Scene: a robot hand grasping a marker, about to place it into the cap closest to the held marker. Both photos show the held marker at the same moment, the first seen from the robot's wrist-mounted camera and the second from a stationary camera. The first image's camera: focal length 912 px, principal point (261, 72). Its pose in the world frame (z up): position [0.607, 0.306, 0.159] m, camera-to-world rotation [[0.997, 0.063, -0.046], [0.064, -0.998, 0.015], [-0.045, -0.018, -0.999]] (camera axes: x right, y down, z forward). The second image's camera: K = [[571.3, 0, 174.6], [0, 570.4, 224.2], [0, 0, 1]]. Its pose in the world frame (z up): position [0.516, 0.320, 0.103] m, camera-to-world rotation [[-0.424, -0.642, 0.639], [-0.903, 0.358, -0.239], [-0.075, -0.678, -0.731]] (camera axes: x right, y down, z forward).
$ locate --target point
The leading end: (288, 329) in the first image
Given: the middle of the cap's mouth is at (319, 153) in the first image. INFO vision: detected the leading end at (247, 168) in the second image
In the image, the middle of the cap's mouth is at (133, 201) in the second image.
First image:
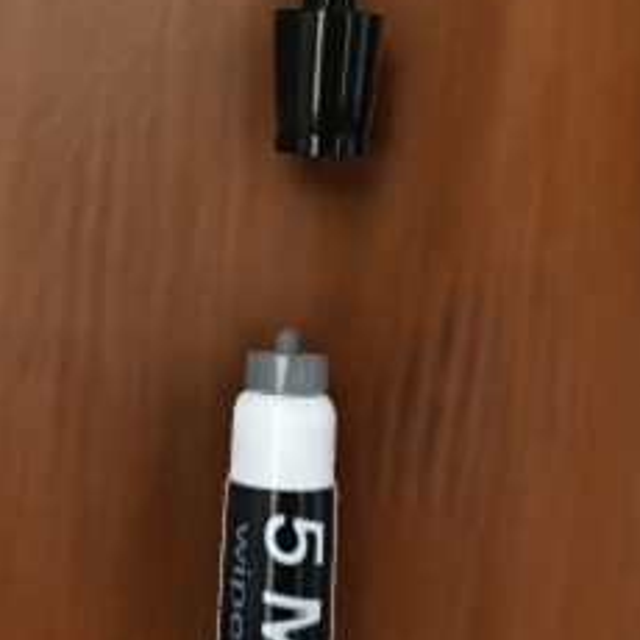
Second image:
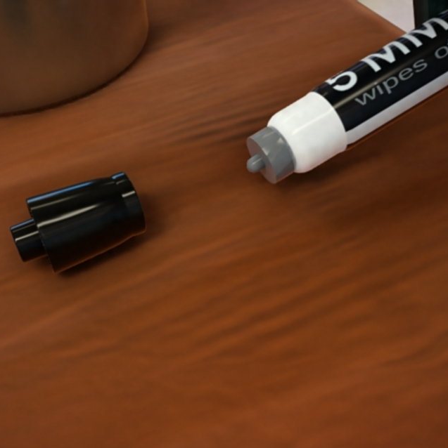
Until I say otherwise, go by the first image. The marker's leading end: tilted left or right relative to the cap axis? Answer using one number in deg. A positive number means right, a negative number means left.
-1
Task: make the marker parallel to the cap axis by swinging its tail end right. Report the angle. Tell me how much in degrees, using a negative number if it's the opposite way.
-1
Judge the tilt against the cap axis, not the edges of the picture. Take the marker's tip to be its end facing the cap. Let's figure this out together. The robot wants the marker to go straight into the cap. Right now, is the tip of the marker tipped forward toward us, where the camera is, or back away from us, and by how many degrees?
Back away from us, 13 degrees.
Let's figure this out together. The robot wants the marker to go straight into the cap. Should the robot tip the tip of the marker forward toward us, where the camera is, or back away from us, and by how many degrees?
Forward toward us, 13 degrees.
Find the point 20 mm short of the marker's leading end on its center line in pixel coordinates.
(282, 459)
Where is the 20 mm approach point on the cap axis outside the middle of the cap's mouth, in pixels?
(312, 275)
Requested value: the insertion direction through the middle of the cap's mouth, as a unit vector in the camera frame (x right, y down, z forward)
[0.06, -1.00, 0.01]
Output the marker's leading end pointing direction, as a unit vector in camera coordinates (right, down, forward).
[0.05, -0.97, 0.24]
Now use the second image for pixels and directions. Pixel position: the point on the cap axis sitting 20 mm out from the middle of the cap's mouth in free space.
(208, 173)
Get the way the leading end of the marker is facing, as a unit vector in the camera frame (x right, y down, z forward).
[-0.85, 0.51, -0.08]
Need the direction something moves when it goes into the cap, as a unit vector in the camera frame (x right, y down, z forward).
[-0.90, 0.35, -0.24]
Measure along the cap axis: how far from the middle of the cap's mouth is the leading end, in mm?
29.1 mm
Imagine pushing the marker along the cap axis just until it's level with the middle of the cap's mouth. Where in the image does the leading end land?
(138, 210)
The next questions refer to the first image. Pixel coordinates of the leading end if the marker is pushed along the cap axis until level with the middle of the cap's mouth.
(300, 152)
